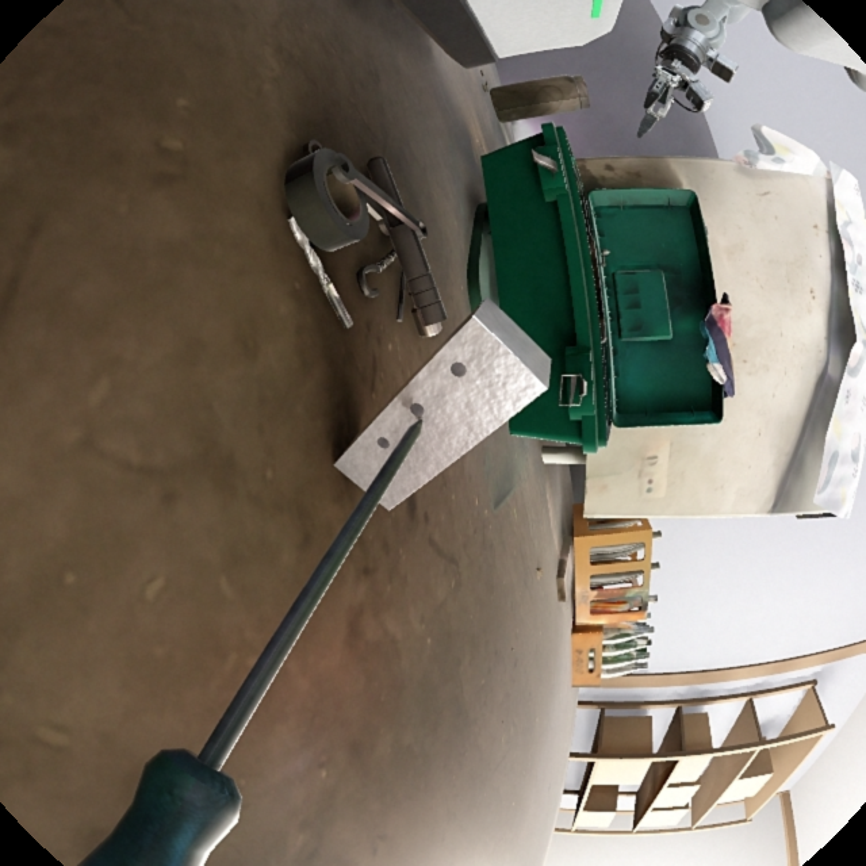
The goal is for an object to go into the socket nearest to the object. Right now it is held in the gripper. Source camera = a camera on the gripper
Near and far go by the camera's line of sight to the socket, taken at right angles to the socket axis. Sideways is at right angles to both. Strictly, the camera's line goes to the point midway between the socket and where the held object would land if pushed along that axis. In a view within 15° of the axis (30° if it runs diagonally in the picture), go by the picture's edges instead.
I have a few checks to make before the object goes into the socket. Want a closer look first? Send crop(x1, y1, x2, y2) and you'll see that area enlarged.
crop(340, 340, 480, 480)
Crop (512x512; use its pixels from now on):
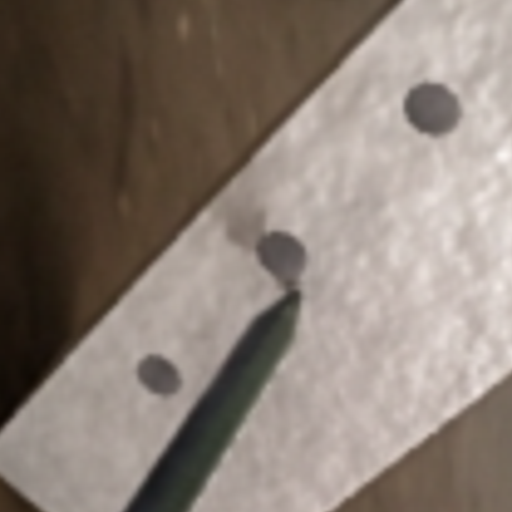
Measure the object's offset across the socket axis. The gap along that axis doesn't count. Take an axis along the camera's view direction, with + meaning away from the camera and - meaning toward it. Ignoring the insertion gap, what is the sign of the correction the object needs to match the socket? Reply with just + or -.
-
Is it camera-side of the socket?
No.
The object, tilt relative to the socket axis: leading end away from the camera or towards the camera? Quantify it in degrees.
away, 0.1 degrees
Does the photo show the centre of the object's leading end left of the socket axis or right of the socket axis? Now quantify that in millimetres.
right, 4.0 mm
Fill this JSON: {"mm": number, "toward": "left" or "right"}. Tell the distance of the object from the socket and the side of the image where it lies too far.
{"mm": 4.0, "toward": "right"}
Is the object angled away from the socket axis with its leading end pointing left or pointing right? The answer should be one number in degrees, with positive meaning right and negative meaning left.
0.6
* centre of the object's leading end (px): [295, 296]
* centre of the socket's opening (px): [282, 254]
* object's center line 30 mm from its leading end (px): [201, 444]
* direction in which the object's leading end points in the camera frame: [0.31, -0.54, 0.79]
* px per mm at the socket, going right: 8.4
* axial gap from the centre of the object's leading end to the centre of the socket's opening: 0.3 mm
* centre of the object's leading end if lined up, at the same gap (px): [281, 256]
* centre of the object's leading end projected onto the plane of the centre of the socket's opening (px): [296, 294]
